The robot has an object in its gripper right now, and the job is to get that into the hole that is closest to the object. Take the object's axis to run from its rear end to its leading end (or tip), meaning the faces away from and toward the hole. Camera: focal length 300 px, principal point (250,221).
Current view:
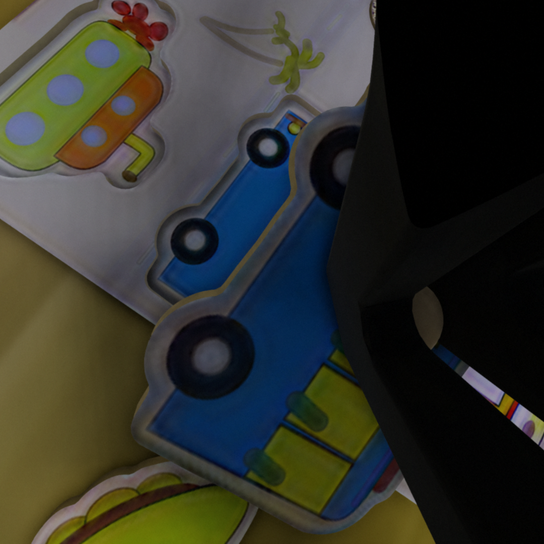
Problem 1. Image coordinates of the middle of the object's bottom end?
(362,291)
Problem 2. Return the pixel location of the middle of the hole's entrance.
(287,211)
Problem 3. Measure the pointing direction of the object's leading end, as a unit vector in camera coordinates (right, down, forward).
[-0.16, -0.08, 0.98]
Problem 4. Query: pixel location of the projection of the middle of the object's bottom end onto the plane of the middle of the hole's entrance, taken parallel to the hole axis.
(306,286)
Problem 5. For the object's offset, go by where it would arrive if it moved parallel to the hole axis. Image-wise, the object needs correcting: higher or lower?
Higher
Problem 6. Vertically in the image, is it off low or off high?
Low
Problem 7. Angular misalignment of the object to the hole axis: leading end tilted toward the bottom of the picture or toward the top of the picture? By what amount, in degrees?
Up, 15°
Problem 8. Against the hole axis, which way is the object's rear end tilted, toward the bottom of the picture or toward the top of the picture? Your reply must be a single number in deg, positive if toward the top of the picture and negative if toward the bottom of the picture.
-15
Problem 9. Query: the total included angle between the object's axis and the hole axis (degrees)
15°
